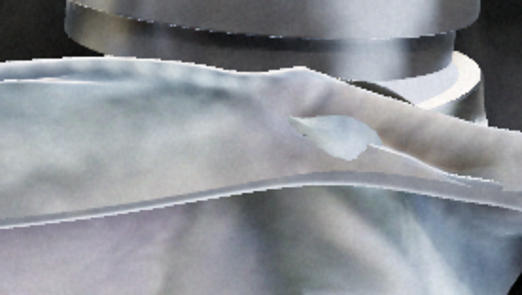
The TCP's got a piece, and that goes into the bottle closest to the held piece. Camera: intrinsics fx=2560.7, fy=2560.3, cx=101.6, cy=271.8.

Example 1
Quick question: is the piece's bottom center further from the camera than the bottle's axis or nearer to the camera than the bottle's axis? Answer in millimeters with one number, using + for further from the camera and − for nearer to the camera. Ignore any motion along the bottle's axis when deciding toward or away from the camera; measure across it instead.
0.7

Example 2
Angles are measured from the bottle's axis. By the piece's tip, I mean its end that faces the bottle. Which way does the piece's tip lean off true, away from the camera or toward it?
Toward

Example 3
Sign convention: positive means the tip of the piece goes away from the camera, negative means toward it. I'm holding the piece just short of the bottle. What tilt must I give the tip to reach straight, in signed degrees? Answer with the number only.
2
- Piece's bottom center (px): [257, 41]
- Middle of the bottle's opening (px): [263, 80]
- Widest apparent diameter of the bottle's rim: 391 px
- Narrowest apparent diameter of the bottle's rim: 92 px
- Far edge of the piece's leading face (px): [255, 7]
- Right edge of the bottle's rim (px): [460, 70]
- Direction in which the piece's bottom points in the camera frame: [-0.07, 0.96, 0.28]
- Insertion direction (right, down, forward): [0.06, 0.95, 0.30]
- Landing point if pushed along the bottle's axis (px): [259, 79]
